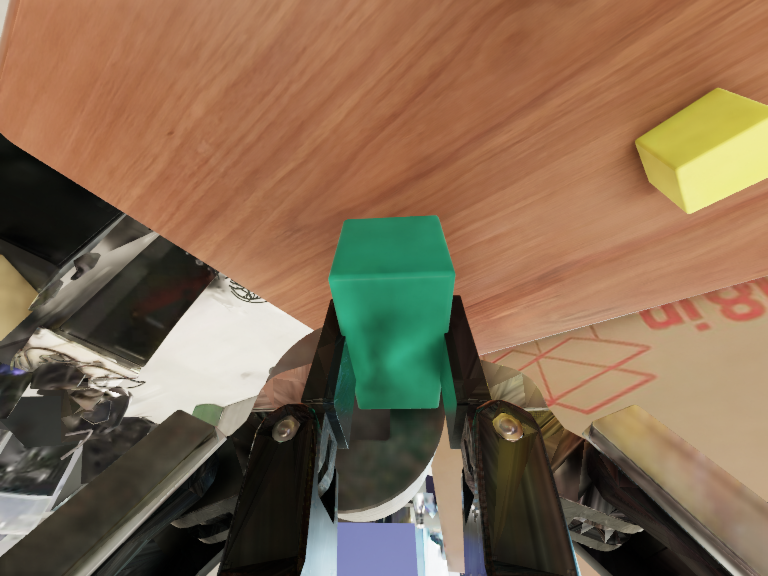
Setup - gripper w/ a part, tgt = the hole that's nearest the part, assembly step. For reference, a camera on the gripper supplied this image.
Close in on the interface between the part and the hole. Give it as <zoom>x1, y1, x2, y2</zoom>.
<zoom>240, 190, 560, 510</zoom>
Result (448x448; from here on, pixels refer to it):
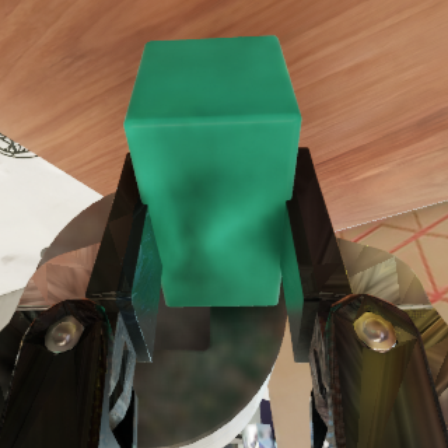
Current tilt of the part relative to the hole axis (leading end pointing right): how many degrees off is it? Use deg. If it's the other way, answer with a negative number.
-1
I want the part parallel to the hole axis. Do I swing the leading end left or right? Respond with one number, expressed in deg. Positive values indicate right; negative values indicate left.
+1
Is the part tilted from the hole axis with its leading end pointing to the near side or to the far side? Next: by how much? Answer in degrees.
8° to the near side
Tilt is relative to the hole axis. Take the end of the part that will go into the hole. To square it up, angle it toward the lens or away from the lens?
Away from the lens
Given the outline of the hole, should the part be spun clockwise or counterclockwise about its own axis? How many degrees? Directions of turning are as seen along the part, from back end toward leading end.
1° clockwise
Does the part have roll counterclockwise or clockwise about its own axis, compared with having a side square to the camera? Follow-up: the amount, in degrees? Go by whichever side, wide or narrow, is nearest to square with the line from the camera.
1° clockwise
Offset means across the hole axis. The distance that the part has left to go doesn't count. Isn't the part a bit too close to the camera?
No
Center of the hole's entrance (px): [155, 286]
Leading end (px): [220, 257]
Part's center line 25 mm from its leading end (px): [217, 197]
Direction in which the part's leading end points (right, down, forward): [0.06, 0.77, 0.64]
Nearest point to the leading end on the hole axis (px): [152, 277]
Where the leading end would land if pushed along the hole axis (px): [220, 266]
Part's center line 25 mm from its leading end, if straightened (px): [218, 210]
